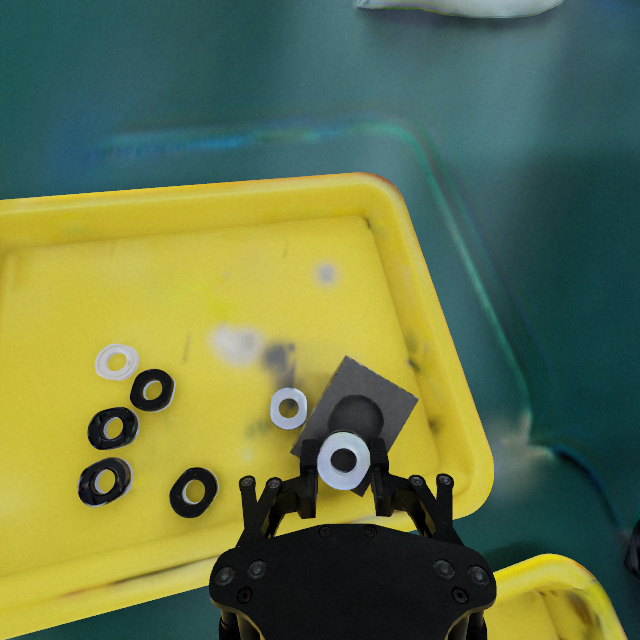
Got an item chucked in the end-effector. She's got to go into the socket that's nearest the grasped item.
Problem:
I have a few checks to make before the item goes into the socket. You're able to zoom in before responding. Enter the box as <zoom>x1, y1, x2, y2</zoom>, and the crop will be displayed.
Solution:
<zoom>240, 360, 450, 570</zoom>
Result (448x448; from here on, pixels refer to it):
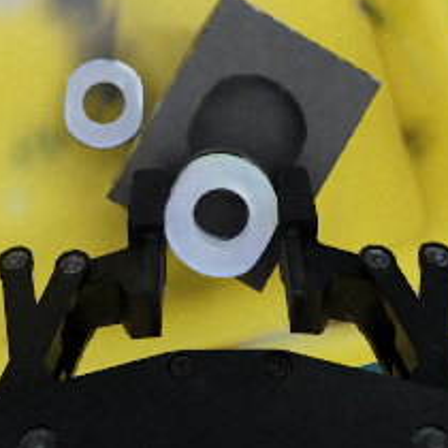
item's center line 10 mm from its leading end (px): (221, 218)
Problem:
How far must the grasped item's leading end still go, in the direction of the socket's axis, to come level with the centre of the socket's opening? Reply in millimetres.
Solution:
Hard to tell from nearly end-on: roughly 0 to 17 mm. A side view would help.
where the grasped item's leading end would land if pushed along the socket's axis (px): (219, 197)
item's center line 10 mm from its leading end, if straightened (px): (220, 217)
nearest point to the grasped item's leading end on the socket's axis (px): (247, 139)
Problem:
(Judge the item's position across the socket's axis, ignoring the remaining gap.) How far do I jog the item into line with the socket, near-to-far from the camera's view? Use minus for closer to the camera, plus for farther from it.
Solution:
-14.6 mm
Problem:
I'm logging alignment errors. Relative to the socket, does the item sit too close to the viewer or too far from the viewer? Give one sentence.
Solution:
It sits too far from the viewer.
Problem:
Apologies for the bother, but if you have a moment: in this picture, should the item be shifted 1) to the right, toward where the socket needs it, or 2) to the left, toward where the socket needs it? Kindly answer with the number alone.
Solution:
1
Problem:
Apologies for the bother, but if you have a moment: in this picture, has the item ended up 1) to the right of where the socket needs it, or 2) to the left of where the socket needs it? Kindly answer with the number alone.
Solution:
2
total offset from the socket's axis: 16.8 mm
